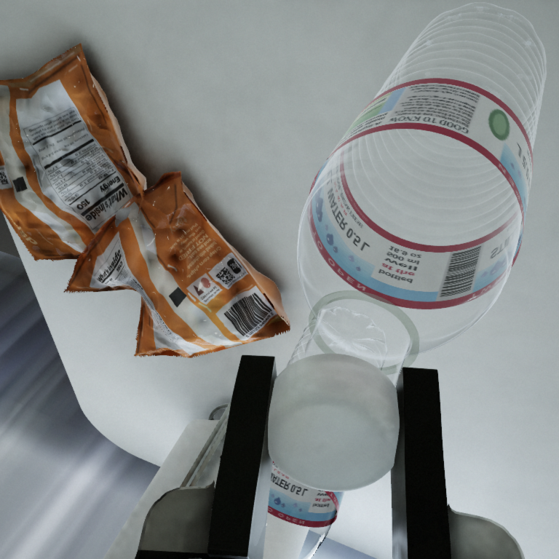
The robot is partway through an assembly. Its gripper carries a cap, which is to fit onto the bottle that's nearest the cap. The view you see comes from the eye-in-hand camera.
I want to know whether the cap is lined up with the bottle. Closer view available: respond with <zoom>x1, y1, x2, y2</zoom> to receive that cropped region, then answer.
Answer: <zoom>260, 310, 470, 520</zoom>
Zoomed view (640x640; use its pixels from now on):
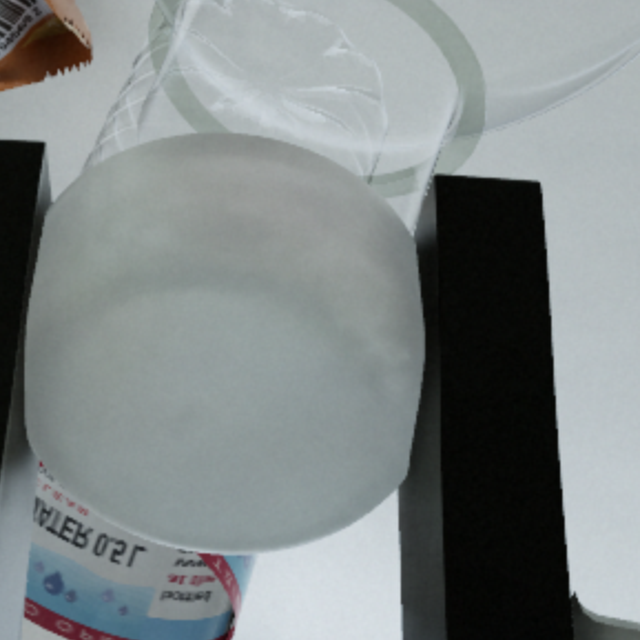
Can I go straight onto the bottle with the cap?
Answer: No. Tilt the cap's rear end 12 degrees to the left and 18 degrees further from the camera, pivoting on its leading end. Then push it straight on.
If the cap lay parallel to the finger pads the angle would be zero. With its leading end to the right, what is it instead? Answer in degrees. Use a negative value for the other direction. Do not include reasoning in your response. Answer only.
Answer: 0
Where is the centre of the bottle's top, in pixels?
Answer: (274, 171)
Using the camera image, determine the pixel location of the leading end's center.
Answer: (223, 294)
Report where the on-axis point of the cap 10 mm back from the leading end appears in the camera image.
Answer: (219, 395)
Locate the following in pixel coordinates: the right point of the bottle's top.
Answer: (415, 230)
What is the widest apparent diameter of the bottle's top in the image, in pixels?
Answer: 297
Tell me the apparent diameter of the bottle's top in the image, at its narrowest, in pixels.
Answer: 184
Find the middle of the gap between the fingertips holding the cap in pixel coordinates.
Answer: (228, 219)
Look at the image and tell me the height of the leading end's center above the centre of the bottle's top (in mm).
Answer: 12.1
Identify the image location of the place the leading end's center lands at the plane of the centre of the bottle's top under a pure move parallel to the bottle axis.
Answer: (272, 170)
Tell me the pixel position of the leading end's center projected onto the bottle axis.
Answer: (225, 295)
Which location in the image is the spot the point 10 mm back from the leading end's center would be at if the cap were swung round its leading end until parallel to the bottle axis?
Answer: (177, 412)
